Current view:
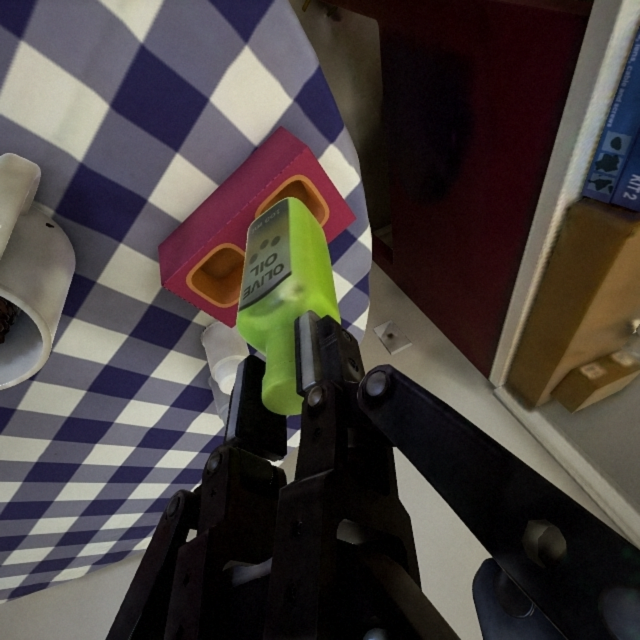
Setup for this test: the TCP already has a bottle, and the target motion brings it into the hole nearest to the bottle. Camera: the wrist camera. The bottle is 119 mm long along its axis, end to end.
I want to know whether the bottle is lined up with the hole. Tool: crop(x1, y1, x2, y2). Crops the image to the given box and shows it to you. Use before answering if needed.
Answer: crop(120, 130, 510, 520)
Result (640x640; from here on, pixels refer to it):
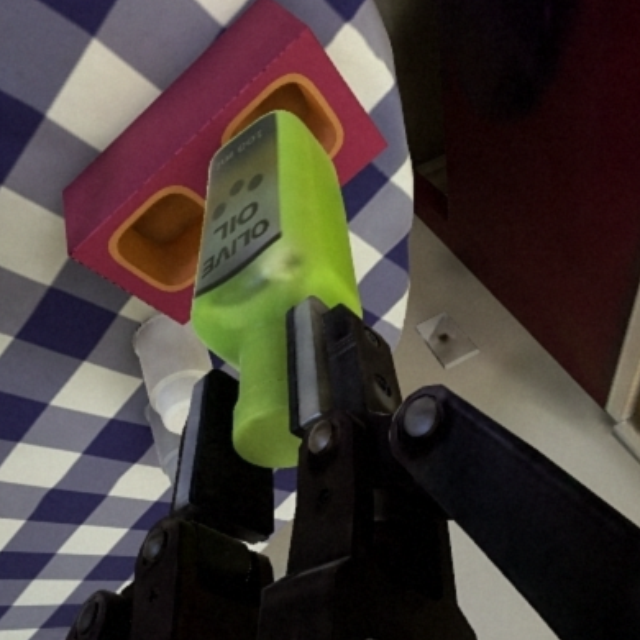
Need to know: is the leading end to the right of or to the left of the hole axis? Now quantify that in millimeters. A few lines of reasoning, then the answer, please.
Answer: Leading end at (274, 169), hole at (285, 140)
Gap along the axis ≈ 32.0 mm
Pushed straight in, it lands at (250, 135)
Its miss has a component of 34.5 px left
Scale that way ≈ 2.31 px/mm
Offset = 34.5 / 2.31 = 14.9 mm
Answer: 14.9 mm left
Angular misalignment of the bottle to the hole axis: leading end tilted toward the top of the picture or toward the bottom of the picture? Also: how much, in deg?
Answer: 1° up
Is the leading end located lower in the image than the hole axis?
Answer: no
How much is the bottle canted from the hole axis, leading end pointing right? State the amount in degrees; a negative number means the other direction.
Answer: +15
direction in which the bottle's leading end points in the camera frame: [-0.12, -0.68, 0.72]
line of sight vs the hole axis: 30°
